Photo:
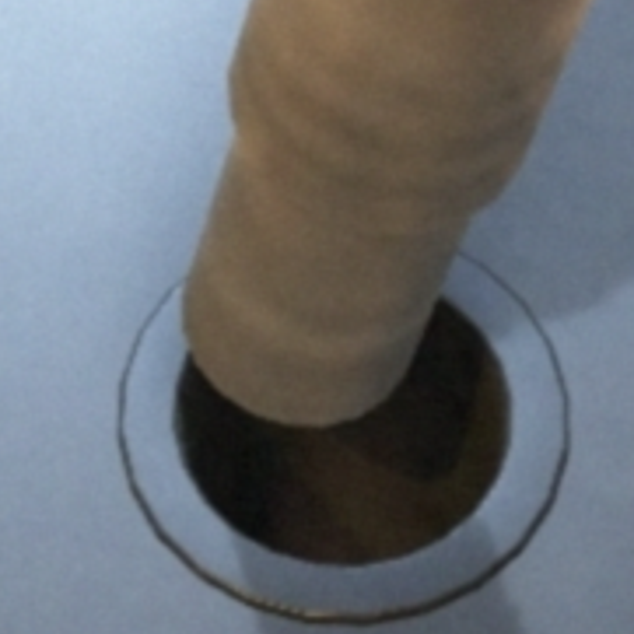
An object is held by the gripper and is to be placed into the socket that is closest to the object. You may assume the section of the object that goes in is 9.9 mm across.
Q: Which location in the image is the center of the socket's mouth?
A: [342, 414]
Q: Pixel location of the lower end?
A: [293, 330]
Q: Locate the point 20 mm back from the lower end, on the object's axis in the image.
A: [383, 87]
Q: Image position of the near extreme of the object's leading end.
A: [295, 437]
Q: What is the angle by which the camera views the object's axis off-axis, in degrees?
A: 30°
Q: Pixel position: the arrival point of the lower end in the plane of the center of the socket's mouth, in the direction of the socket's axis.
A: [294, 349]
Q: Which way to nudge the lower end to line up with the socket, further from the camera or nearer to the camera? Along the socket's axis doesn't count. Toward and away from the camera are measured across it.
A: Nearer
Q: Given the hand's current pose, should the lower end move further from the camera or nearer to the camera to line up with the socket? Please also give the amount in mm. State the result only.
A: Nearer, 3.1 mm
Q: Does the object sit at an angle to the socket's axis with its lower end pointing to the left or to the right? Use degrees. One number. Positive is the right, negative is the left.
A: -11
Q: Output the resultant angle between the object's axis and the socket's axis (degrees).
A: 11°
